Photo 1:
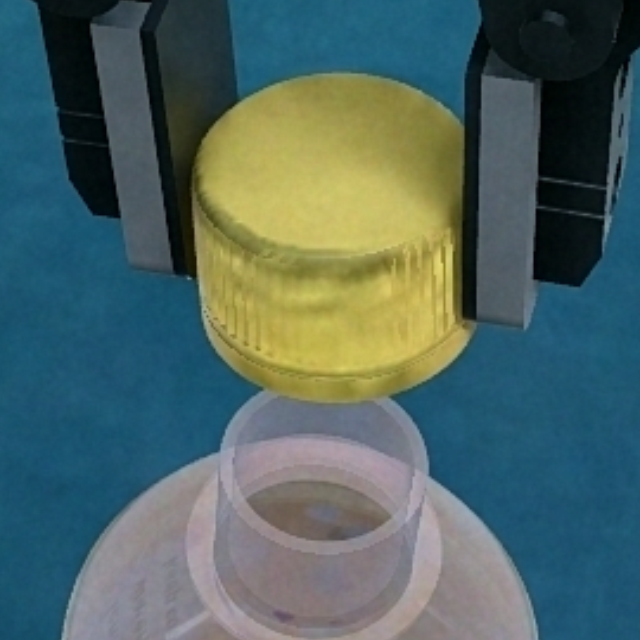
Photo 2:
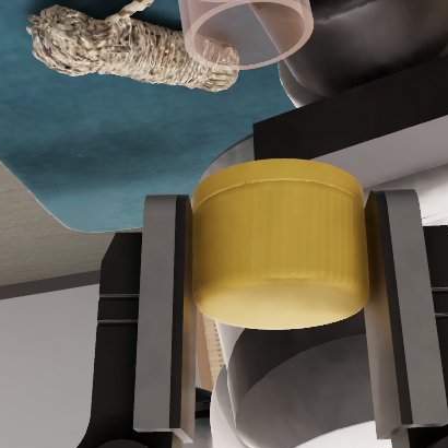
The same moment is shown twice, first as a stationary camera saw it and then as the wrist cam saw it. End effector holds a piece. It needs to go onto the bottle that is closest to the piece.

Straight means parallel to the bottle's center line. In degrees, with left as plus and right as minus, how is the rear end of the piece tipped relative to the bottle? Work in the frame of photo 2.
+8°

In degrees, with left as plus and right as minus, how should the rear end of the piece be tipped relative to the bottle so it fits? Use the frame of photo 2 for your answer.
-8°

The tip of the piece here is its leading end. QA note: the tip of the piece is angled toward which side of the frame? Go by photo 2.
Right

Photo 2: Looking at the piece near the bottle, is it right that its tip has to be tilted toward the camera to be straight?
Yes

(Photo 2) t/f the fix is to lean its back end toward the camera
false

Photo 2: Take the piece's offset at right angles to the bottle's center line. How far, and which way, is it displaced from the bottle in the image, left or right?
0.6 mm left

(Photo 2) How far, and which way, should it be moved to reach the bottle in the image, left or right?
0.6 mm right
